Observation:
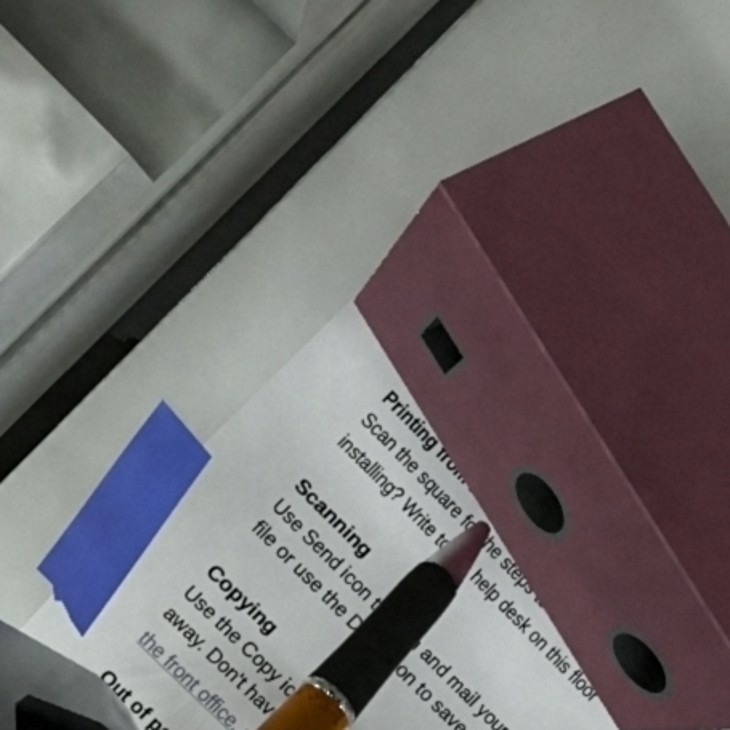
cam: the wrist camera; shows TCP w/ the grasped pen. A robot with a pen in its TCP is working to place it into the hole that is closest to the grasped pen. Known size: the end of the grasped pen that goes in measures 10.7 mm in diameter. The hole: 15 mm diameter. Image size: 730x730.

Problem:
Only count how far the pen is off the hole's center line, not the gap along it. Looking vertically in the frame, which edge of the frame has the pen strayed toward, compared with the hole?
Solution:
The top edge

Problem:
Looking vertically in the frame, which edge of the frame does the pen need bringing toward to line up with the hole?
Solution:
The bottom edge

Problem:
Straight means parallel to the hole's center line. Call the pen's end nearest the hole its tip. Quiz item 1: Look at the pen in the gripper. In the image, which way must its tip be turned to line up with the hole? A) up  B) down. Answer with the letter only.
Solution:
B

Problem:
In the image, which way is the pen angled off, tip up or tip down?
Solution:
Tip up

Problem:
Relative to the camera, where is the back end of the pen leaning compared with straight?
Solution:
Toward the camera

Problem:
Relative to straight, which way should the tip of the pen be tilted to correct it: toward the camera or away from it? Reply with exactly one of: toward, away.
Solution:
toward

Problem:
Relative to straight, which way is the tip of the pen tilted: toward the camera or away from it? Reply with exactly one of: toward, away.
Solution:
away
